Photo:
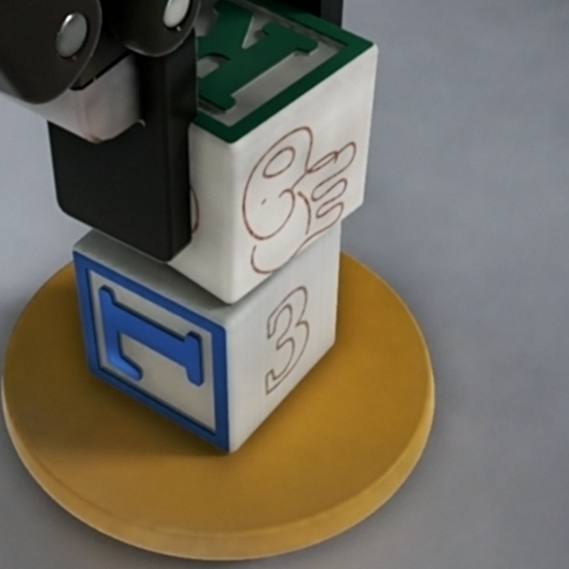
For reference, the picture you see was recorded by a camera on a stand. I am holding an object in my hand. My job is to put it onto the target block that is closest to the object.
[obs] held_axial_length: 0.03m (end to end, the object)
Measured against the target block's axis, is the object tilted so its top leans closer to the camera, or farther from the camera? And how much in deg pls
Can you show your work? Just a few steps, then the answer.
Lower end at (224, 210)
30 mm back along its center line: (224, 52)
If it were straight, that would be at (219, 50)
The difference has a component of 2.3 px closer to the camera
At about 4.07 px/mm, that's 2.3 / 4.07 = 0.6 mm
Its top leans asin(0.6 / 30) = 1° that way, so its lower end points farther from the camera
So: 1 deg closer
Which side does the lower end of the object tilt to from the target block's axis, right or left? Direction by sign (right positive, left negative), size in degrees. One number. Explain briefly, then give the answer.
Lower end at (224, 210)
30 mm back along its center line: (224, 52)
If it were straight, that would be at (219, 50)
The difference has a component of 4.6 px right
At about 7.27 px/mm, that's 4.6 / 7.27 = 0.6 mm
Its top leans asin(0.6 / 30) = 1° that way, so its lower end points left
So: -1
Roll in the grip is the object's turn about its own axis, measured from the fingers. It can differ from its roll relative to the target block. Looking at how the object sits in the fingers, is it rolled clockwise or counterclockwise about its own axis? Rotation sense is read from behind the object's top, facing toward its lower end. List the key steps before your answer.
Across its lower end, its midline runs from (154, 167) to (300, 256)
Square in the fingers, that would run from (147, 173) to (308, 249)
So it's rolled about 7° clockwise
So: clockwise
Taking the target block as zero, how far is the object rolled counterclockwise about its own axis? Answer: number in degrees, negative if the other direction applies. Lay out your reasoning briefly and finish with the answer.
Across its lower end, its midline runs from (154, 167) to (300, 256)
Matched to the target block, that would run from (147, 173) to (308, 249)
So it's rolled about 7° clockwise
So: -7
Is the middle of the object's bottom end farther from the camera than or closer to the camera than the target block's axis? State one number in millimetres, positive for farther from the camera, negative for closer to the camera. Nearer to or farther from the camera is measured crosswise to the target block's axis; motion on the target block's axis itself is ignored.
+3.3
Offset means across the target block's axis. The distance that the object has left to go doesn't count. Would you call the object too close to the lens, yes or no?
No
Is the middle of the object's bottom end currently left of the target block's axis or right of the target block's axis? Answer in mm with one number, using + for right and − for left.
+3.0
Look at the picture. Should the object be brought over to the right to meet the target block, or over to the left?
left
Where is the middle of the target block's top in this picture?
(205, 227)
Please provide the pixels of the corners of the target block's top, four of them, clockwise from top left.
(67, 245), (185, 142), (345, 210), (228, 328)
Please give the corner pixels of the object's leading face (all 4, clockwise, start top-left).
(87, 214), (218, 124), (365, 205), (230, 310)
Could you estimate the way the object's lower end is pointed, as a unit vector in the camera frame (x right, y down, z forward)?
[0.13, 0.73, 0.67]
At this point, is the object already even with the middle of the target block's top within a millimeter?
yes
